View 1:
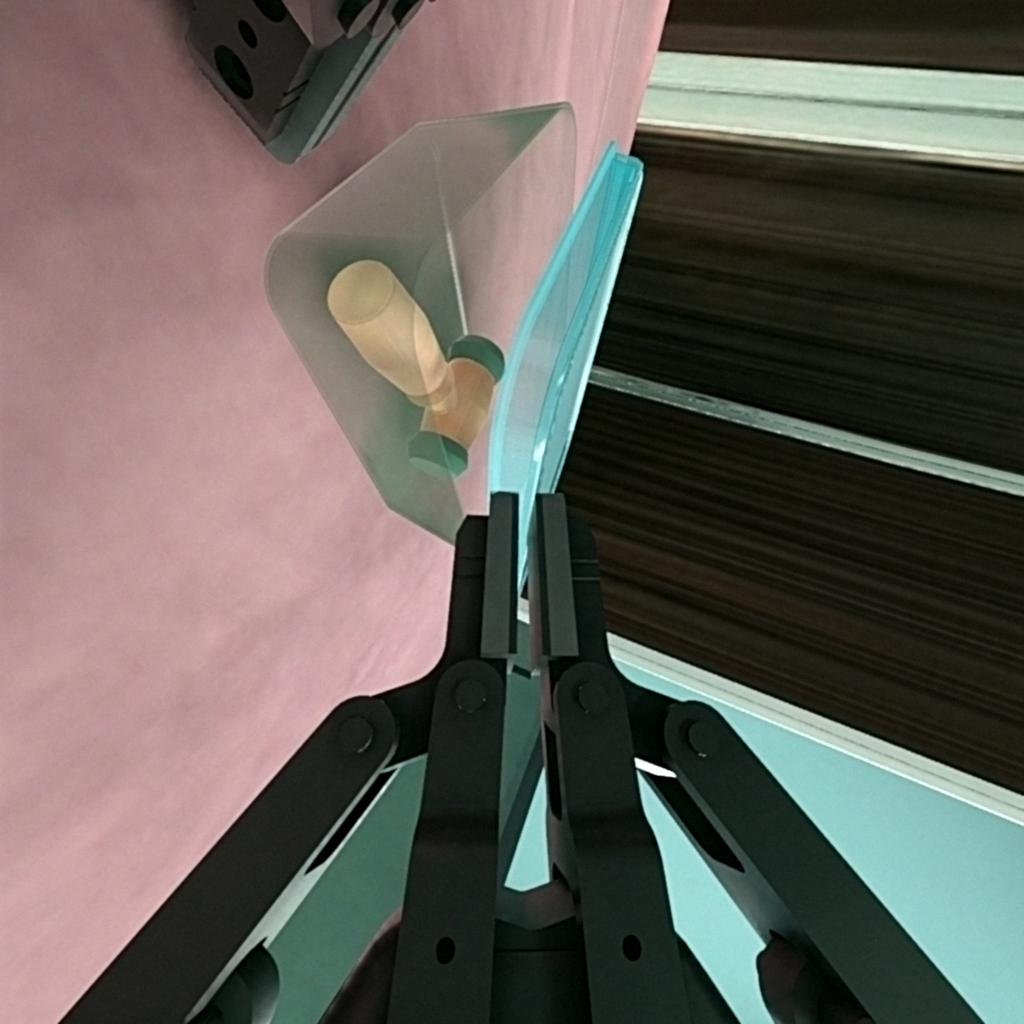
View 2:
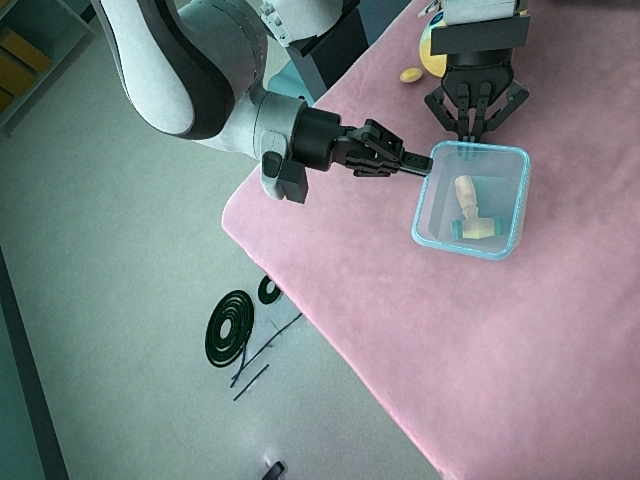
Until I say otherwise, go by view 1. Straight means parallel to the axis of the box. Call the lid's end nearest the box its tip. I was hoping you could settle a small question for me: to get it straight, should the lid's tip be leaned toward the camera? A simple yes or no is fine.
No
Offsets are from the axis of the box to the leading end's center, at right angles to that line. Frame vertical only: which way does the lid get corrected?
Toward the top
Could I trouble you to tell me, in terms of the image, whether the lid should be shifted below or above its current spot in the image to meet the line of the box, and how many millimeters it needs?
Above, 13.8 mm
